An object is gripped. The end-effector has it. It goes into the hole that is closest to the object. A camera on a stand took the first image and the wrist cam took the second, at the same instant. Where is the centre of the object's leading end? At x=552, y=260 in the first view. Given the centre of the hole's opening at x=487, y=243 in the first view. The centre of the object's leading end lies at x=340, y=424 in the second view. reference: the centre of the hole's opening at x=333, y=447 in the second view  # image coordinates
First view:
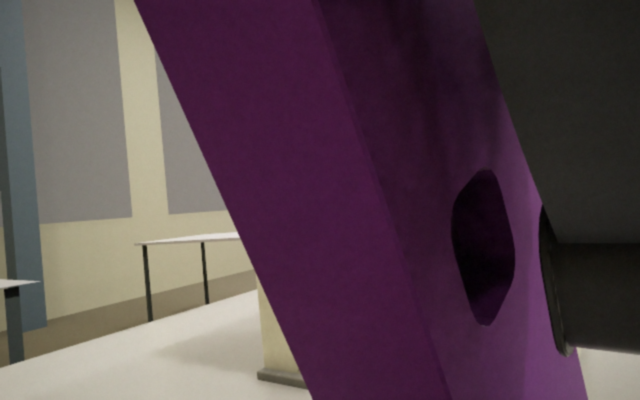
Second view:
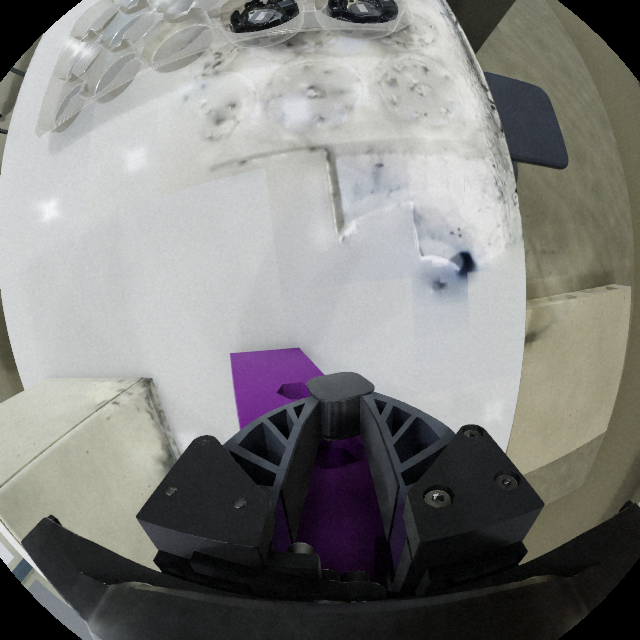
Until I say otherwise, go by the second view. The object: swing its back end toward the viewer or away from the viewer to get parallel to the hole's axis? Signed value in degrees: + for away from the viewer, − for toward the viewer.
-0.9
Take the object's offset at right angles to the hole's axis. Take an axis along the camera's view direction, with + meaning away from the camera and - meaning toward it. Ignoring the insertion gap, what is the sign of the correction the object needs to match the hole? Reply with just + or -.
-
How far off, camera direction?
2.8 mm too far from the camera.
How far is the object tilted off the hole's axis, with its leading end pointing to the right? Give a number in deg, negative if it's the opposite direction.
4.2
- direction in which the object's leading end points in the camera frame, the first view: [-0.78, 0.07, 0.62]
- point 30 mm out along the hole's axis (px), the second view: x=336, y=393
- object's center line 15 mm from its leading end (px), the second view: x=339, y=396
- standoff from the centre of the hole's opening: 1.22 cm
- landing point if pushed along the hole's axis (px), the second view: x=339, y=444
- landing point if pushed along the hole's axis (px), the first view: x=482, y=259
